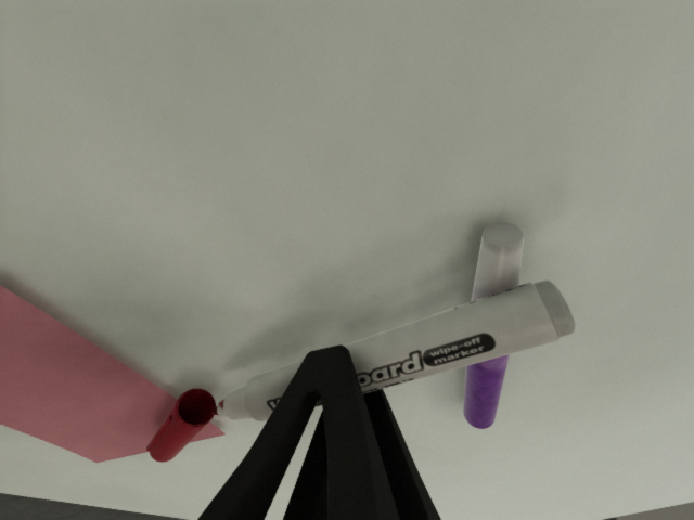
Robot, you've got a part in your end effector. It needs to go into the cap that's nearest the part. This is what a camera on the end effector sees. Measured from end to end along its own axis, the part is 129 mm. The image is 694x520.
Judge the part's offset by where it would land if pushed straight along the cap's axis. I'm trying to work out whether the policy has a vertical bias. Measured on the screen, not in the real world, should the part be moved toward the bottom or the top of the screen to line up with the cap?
Top

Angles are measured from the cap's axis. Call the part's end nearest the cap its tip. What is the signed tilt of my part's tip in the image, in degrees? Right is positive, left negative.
-24°

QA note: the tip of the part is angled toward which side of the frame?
Left

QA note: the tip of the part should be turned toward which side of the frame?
Right

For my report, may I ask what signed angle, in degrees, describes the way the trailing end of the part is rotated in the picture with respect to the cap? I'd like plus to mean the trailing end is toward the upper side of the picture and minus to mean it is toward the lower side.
-2°

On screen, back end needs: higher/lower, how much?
Higher, 2°

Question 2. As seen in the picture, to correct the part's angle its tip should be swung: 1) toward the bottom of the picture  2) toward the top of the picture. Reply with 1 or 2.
1

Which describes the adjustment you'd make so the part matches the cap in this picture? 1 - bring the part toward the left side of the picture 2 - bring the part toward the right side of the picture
1

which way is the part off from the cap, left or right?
right

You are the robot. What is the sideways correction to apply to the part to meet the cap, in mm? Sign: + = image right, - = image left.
-5 mm
